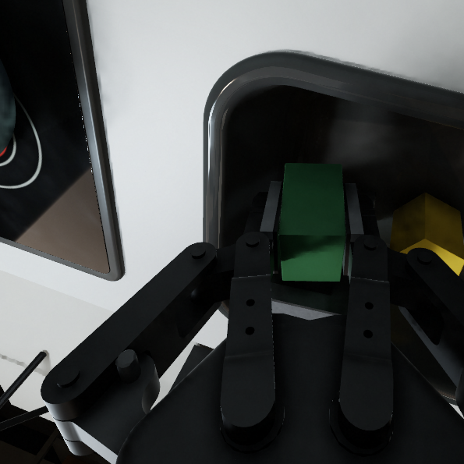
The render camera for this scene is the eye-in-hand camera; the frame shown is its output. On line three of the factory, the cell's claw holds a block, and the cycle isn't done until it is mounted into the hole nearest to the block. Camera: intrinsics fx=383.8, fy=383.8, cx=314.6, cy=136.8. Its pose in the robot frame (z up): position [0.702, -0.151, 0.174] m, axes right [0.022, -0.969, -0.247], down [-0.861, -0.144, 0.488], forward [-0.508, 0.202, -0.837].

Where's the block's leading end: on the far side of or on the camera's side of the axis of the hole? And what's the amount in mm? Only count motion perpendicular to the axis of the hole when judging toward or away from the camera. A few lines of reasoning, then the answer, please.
Leading end at [311, 243], hole at [311, 255]
Gap along the axis ≈ 10.0 mm
Pushed straight in, it lands at [311, 258]
Its miss has a component of 2.9 px towards the camera
Scale that way ≈ 1.54 px/mm
Offset = 2.9 / 1.54 = 1.9 mm
So: Camera's side, 1.9 mm
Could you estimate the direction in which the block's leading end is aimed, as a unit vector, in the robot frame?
[-0.98, 0.05, -0.20]
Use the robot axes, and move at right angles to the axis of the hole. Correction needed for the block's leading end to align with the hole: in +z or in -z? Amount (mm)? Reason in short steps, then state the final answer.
Move right ≈ -0.1 mm, along [0.00, -0.97, -0.24]
Move away from the camera ≈ 1.9 mm, along [0.00, 0.24, -0.97]
z: -0.1 × -0.24 + 1.9 × -0.97 = -1.8 mm
So: -z, 1.8 mm
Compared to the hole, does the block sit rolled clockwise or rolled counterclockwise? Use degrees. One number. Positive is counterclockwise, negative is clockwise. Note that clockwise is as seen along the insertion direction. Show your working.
Across its leading end, its midline runs from [285, 243] to [338, 244]
Matched to the hole, that would run from [286, 238] to [338, 249]
So it's rolled about 13° counterclockwise
So: +13
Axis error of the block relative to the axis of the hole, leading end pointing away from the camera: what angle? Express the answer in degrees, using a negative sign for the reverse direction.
+12
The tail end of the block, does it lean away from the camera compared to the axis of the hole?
No
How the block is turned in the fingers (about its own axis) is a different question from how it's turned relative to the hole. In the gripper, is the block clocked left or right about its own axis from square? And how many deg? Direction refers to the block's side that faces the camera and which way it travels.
Right, 1°
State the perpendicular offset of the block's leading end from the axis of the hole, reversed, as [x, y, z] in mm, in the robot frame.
[0.0, 0.6, -1.8]
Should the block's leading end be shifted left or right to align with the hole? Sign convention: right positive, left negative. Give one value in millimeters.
-0.1
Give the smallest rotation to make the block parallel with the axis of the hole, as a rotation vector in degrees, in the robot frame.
[0, 11, 3]
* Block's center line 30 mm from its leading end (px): [312, 205]
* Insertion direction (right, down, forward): [-0.02, 0.86, 0.51]
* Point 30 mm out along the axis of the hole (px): [312, 209]
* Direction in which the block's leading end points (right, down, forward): [-0.02, 0.74, 0.67]
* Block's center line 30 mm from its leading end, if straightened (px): [313, 195]
